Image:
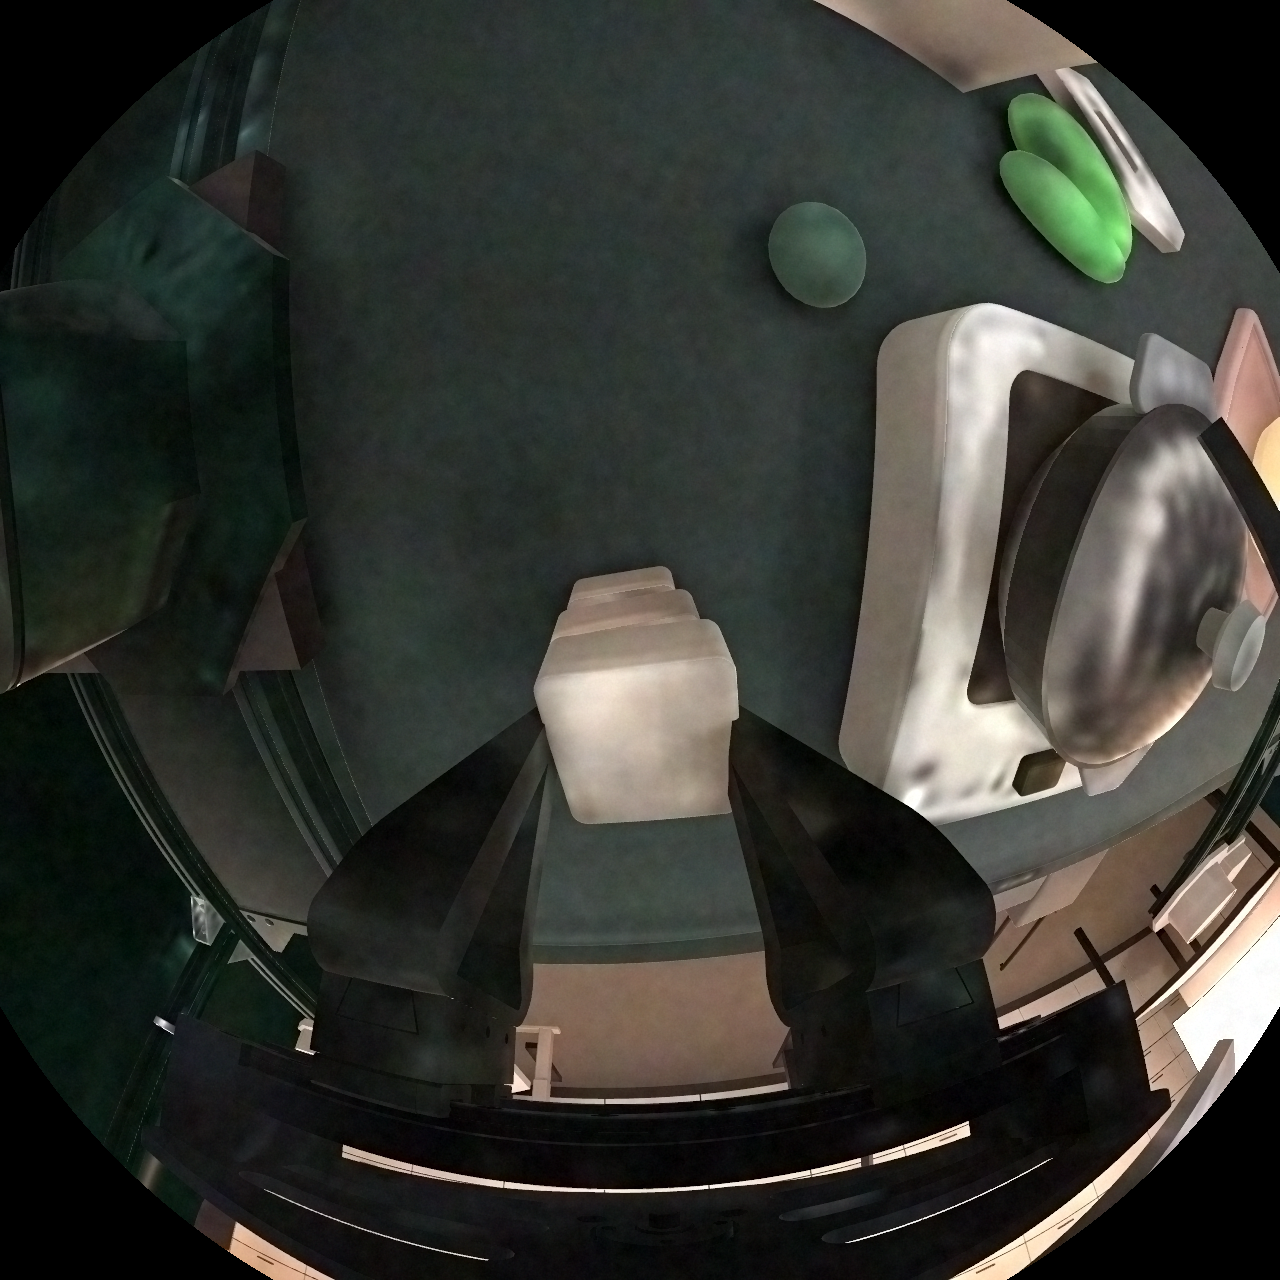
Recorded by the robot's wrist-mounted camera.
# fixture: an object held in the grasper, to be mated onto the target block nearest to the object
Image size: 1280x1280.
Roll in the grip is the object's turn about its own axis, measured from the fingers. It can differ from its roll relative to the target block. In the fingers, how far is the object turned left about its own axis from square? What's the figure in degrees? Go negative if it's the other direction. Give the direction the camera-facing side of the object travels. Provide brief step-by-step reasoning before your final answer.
Across its leading end, its midline runs from (563, 712) to (724, 691)
Square in the fingers, that would run from (562, 704) to (725, 700)
So it's rolled about 7° left
=> 7
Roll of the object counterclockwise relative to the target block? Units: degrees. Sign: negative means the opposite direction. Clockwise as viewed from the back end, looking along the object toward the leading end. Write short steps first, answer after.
Across its leading end, its midline runs from (563, 712) to (724, 691)
Matched to the target block, that would run from (563, 713) to (724, 690)
So it's rolled about 1° clockwise
=> -1
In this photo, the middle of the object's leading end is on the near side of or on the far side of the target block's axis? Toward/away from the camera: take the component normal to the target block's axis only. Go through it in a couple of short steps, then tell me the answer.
Leading end at (643, 702), target block at (631, 691)
Gap along the axis ≈ 15.2 mm
Pushed straight on, it lands at (641, 673)
Its miss has a component of 17.3 px to the near side
Scale that way ≈ 3.2 px/mm
Offset = 17.3 / 3.2 = 5.4 mm
=> Near side
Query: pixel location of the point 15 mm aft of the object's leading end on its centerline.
(645, 737)
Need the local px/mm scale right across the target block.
3.6
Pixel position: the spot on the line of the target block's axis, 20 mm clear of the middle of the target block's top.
(632, 732)
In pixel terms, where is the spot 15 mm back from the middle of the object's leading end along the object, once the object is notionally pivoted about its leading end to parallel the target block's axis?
(646, 738)
